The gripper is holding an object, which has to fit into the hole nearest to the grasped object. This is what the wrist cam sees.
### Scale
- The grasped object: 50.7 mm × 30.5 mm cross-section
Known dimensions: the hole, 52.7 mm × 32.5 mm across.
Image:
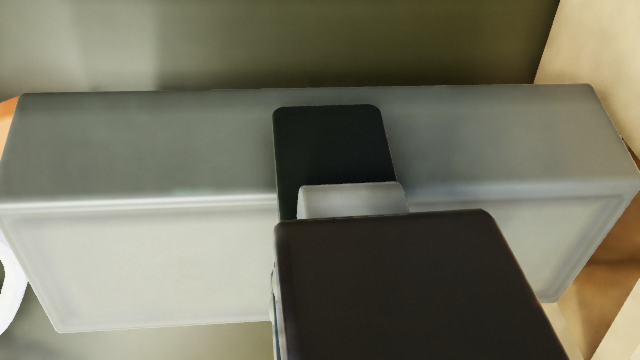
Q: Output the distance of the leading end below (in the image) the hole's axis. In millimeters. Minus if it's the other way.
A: -11
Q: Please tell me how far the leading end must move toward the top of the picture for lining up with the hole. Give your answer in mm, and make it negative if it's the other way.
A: -11
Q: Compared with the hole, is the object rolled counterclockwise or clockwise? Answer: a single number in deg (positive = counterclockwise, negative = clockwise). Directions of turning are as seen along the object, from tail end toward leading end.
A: -9
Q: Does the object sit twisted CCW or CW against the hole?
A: It sits twisted 9° CW.
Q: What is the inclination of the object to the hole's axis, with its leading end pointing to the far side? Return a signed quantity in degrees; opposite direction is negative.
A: 0
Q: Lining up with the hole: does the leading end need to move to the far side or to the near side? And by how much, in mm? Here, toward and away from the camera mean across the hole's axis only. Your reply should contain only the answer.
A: near side, 4 mm
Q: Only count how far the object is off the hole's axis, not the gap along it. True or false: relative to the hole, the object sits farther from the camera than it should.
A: True
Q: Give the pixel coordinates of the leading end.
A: (575, 199)
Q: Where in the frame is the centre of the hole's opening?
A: (594, 243)
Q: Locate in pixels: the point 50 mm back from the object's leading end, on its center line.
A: (374, 207)
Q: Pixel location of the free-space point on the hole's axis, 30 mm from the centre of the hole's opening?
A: (473, 249)
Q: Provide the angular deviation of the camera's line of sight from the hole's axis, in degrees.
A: 60 degrees
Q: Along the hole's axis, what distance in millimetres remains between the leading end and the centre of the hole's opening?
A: 2 mm
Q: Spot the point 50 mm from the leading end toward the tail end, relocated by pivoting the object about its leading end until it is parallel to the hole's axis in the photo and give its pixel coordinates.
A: (374, 207)
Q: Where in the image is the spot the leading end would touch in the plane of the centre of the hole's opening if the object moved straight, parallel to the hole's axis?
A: (581, 199)
